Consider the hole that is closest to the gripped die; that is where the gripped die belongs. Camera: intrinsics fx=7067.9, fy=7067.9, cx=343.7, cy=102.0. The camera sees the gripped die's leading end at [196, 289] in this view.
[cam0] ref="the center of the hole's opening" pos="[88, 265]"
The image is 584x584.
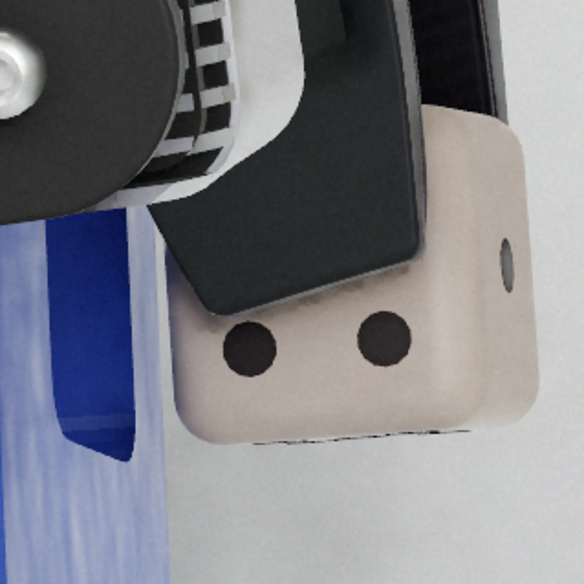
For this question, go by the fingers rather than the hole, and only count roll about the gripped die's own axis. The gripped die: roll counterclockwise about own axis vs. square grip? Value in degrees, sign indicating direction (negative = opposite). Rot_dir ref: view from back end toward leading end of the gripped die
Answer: 2

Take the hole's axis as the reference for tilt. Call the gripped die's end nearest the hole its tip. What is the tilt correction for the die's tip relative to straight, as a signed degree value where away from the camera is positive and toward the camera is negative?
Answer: -3°

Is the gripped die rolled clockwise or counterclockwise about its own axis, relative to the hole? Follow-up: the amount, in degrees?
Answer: counterclockwise, 5°

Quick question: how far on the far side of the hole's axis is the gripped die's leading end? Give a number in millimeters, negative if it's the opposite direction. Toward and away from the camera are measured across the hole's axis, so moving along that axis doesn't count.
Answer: 1

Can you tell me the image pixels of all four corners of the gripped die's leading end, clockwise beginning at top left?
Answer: [148, 139], [224, 150], [244, 434], [168, 435]

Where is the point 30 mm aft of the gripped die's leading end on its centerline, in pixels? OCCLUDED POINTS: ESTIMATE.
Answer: [505, 265]

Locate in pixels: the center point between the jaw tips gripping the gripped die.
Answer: [369, 262]

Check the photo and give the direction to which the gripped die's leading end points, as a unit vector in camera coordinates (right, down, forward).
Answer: [-0.97, 0.08, 0.24]

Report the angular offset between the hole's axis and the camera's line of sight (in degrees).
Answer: 77°

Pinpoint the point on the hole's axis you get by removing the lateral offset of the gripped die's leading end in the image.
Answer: [192, 258]

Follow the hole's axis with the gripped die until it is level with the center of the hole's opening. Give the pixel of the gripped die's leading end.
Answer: [93, 297]
